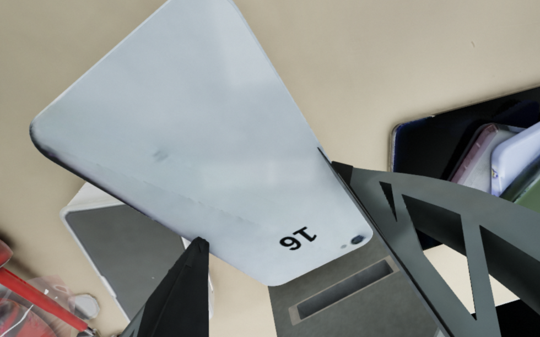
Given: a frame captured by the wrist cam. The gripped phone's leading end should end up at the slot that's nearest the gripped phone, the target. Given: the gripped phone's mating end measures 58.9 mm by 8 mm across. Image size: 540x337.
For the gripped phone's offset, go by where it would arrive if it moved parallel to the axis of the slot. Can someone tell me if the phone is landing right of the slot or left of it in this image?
It's landing left of it.
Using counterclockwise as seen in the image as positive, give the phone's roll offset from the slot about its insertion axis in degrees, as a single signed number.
-6
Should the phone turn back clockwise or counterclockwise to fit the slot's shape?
counterclockwise
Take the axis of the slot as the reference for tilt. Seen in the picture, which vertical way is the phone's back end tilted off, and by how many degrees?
Down, 7°
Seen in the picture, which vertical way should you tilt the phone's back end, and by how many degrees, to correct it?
Up, 7°
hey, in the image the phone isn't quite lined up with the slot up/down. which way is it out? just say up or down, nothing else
down
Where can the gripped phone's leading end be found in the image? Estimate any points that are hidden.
(319, 258)
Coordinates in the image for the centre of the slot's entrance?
(343, 289)
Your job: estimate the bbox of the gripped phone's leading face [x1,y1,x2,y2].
[275, 229, 370, 287]
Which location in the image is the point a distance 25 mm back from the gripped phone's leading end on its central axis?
(295, 236)
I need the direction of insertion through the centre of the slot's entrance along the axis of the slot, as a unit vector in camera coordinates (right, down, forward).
[0.44, 0.73, 0.52]
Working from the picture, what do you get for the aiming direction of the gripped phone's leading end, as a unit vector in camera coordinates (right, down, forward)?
[0.51, 0.62, 0.59]
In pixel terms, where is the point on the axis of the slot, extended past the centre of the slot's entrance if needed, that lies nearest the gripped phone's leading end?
(321, 255)
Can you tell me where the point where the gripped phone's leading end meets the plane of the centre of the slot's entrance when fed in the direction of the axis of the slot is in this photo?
(341, 291)
